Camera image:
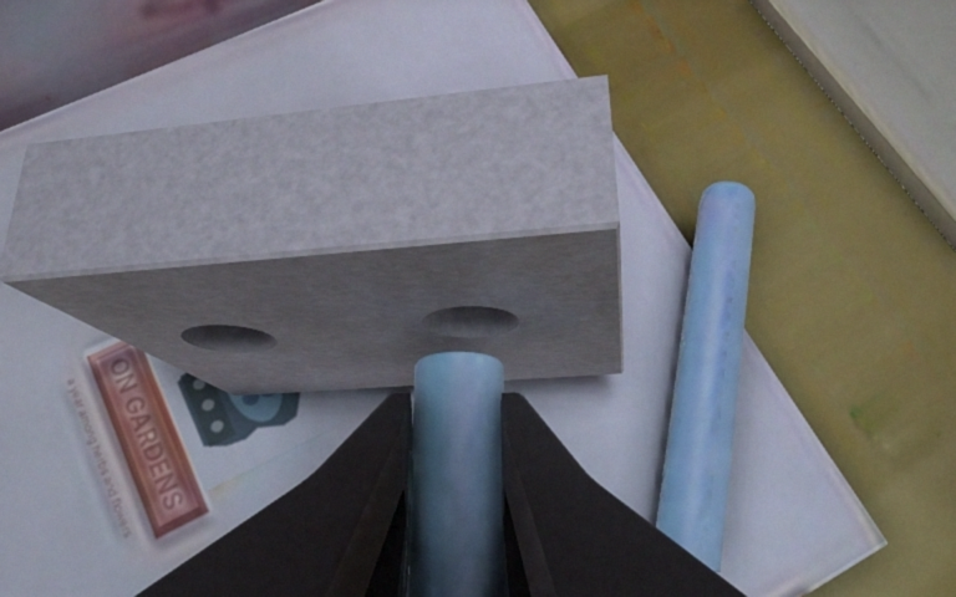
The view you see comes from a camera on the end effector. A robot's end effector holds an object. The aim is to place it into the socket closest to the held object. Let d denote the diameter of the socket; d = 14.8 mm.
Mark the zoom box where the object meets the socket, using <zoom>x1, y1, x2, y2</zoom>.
<zoom>230, 217, 610, 597</zoom>
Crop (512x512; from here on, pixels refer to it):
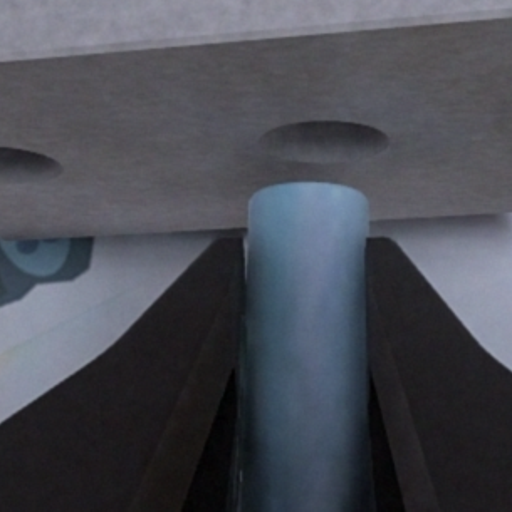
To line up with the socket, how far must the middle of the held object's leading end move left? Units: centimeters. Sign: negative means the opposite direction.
-0.2
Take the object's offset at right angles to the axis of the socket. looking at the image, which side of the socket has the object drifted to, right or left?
left
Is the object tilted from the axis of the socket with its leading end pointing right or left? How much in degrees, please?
Right, 1 degree
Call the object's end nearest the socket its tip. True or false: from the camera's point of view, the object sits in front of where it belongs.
False
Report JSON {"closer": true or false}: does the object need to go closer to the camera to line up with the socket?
{"closer": true}
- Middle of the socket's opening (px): (324, 143)
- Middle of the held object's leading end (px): (308, 198)
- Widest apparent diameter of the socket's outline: 131 px
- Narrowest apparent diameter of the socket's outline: 42 px
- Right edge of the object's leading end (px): (368, 198)
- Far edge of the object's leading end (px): (309, 214)
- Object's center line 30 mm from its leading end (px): (307, 473)
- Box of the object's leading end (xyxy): [249, 181, 368, 214]
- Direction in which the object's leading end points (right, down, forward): [0.00, -0.93, 0.36]
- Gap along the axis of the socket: 0.5 cm
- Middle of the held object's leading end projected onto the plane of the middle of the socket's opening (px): (308, 154)
